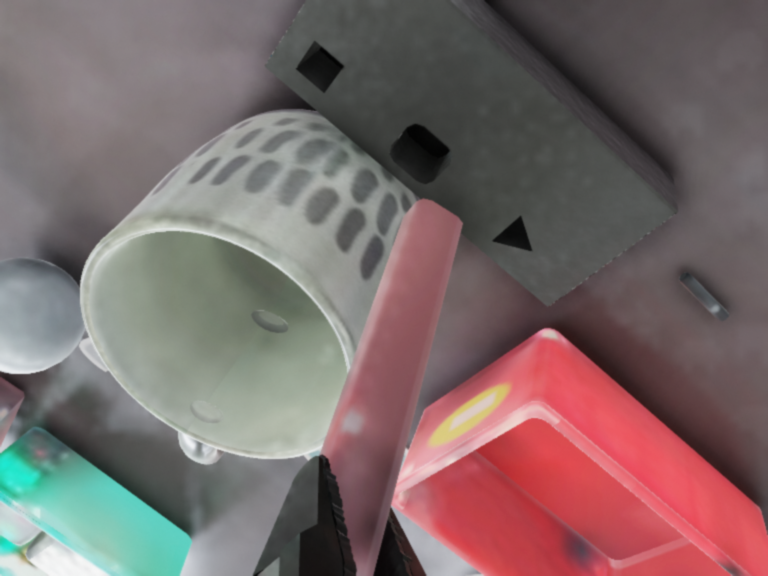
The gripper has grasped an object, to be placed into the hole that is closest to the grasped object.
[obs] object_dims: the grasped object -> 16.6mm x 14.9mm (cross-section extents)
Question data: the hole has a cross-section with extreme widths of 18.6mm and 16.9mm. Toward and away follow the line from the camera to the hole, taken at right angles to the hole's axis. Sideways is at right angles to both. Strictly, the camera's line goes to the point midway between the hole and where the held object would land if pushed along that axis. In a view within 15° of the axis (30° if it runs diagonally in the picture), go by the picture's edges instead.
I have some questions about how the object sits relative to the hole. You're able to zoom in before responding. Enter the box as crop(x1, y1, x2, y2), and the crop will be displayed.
crop(240, 50, 590, 400)
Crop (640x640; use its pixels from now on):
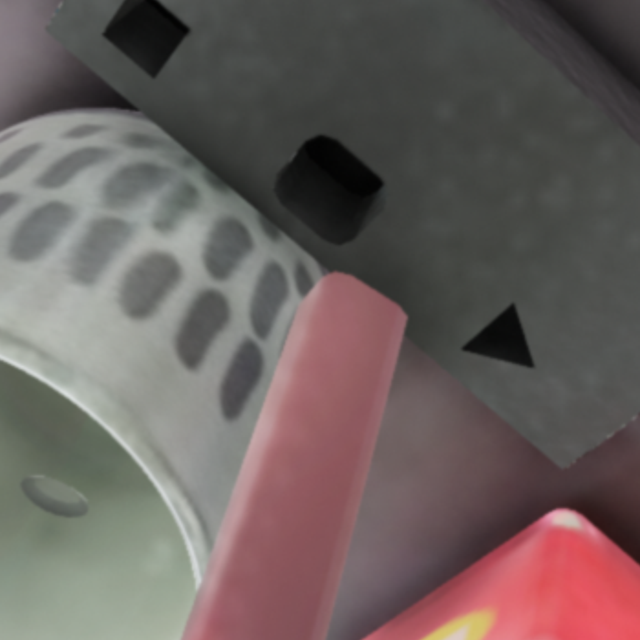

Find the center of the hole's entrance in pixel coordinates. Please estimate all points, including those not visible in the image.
(330, 191)

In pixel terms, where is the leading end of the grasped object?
(351, 316)

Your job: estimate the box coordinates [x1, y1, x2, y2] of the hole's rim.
[275, 134, 386, 245]

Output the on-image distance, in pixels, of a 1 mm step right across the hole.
5.5

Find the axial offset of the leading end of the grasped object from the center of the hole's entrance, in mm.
27.0

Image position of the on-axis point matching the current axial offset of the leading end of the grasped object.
(292, 257)

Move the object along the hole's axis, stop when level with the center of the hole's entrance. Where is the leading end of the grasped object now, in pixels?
(383, 246)

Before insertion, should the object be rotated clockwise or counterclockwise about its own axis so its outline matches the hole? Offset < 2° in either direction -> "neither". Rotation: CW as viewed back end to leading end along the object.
clockwise

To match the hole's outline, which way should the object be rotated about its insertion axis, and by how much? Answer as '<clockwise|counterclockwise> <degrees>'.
clockwise 4.8

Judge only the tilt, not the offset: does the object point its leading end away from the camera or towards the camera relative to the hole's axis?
towards

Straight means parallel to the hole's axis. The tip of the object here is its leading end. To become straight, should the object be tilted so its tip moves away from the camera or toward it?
It should be tilted so its tip moves away from the camera.

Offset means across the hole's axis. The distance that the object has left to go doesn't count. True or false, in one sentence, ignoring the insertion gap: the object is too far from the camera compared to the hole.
True, it is too far from the camera.

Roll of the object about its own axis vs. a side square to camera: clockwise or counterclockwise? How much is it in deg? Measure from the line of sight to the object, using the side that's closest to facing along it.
19.8° clockwise
